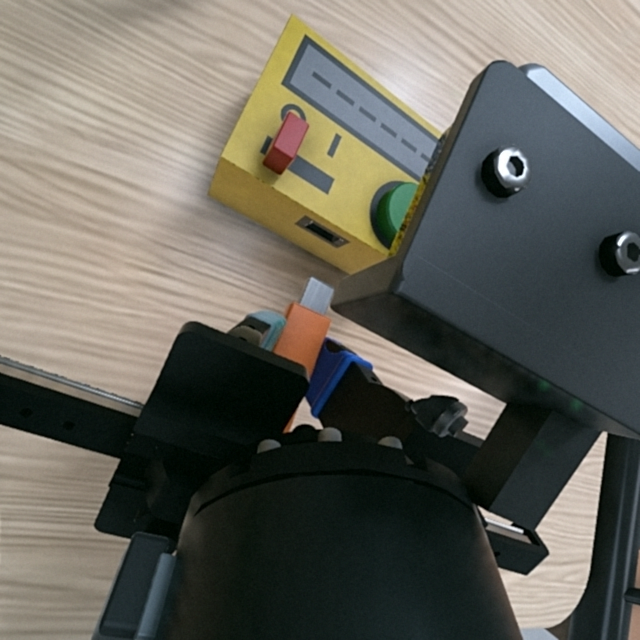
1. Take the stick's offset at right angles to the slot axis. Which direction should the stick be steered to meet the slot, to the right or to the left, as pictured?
It should be steered to the left.
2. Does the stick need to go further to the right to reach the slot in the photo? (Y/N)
N
